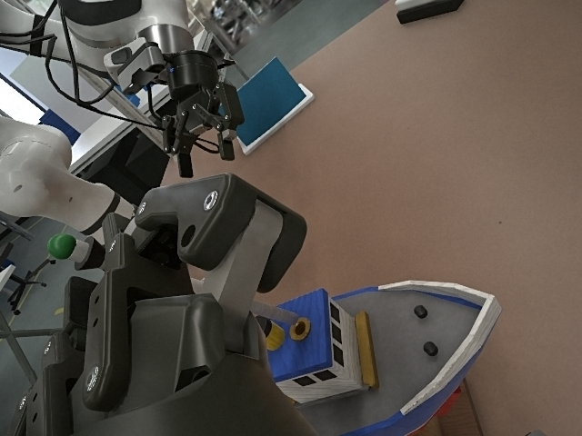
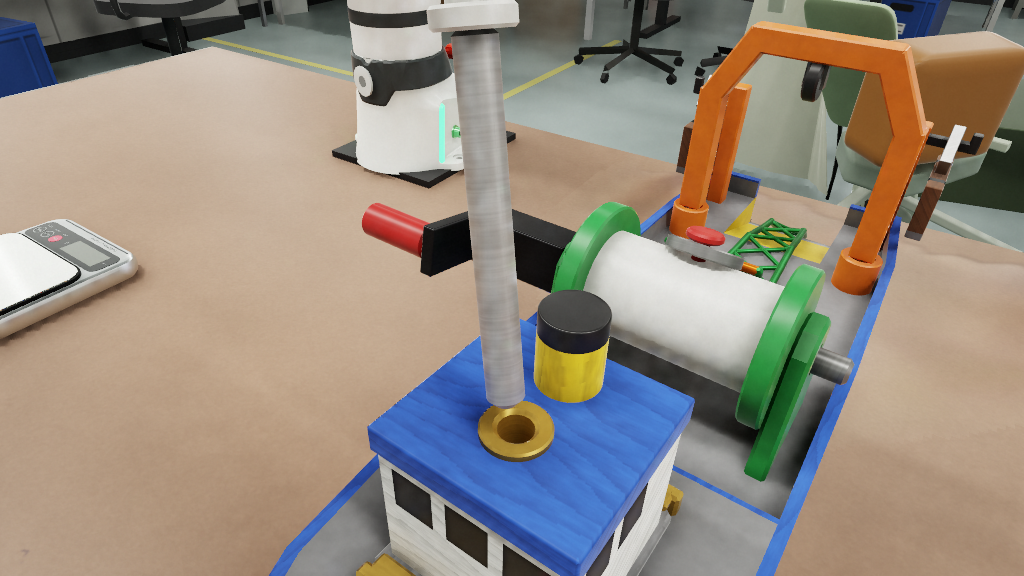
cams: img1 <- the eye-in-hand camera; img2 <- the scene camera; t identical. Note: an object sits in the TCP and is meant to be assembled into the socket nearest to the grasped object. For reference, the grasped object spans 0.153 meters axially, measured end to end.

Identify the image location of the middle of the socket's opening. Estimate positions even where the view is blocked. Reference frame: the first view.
(299, 328)
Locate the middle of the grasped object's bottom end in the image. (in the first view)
(295, 319)
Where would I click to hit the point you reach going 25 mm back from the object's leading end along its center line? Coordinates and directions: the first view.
(269, 311)
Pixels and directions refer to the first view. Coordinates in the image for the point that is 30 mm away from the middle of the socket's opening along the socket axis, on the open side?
(272, 308)
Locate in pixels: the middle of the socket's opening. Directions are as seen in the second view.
(516, 425)
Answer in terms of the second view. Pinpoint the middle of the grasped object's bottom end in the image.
(506, 403)
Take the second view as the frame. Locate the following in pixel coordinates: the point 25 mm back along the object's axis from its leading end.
(496, 291)
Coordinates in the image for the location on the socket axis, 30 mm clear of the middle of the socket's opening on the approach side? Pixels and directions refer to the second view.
(520, 318)
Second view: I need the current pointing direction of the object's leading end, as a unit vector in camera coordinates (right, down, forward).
[0.07, 0.92, 0.37]
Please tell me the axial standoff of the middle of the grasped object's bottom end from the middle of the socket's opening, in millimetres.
10
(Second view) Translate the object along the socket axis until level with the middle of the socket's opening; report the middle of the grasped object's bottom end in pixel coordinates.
(505, 437)
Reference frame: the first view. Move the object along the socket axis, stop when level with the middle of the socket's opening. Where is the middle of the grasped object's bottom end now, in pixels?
(304, 326)
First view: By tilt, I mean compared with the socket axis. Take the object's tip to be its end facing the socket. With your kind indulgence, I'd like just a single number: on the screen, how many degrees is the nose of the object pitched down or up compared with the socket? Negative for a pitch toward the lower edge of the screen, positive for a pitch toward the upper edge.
+13.6°
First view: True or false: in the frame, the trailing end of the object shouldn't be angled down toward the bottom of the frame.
True
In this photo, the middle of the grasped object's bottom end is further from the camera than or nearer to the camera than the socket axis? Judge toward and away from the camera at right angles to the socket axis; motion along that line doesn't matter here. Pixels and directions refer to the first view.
nearer
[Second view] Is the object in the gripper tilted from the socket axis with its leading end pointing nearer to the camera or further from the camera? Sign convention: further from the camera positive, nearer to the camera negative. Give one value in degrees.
-12.9
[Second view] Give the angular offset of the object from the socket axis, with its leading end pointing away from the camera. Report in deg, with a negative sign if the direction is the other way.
-12.9
